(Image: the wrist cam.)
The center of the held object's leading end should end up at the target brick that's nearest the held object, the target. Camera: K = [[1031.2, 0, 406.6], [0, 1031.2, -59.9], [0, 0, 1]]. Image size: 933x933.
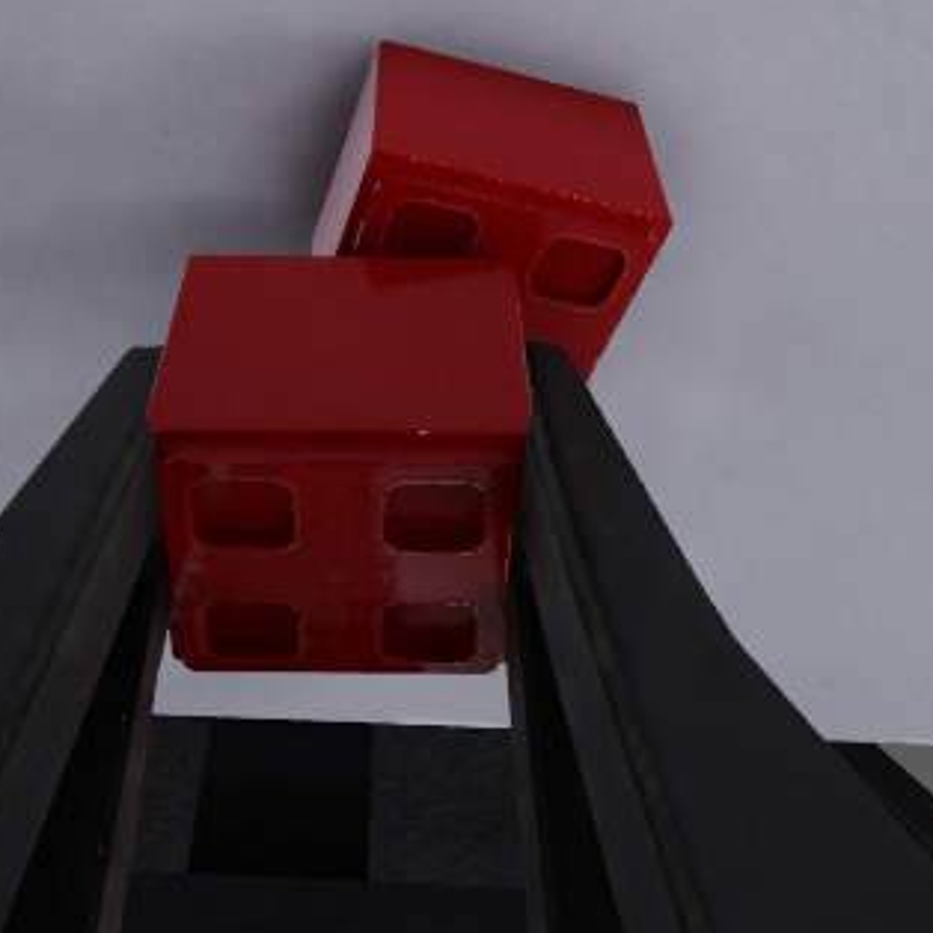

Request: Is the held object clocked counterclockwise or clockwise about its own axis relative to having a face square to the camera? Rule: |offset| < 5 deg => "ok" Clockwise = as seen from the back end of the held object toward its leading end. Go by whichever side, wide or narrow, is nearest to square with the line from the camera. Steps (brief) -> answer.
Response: Across its leading end, its midline runs from (197, 369) to (503, 373)
Square to the camera, that would run from (197, 364) to (503, 377)
So it's rolled about 3° counterclockwise
So: ok

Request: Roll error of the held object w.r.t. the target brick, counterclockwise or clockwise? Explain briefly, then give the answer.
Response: Across its leading end, its midline runs from (197, 369) to (503, 373)
Matched to the target brick, that would run from (200, 340) to (495, 401)
So it's rolled about 15° counterclockwise
So: Counterclockwise

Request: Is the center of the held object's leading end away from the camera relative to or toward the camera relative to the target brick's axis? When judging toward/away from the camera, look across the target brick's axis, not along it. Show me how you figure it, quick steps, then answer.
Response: Leading end at (351, 371), target brick at (478, 310)
Gap along the axis ≈ 3.1 mm
Pushed straight on, it lands at (352, 346)
Its miss has a component of 37.0 px away from the camera
Scale that way ≈ 6.92 px/mm
Offset = 37.0 / 6.92 = 5.3 mm
So: Away

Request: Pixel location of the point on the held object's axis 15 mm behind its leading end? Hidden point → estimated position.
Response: (343, 510)

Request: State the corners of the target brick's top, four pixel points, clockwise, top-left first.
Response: (381, 173), (664, 241), (561, 428), (308, 374)

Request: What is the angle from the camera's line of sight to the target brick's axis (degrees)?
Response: 47 deg
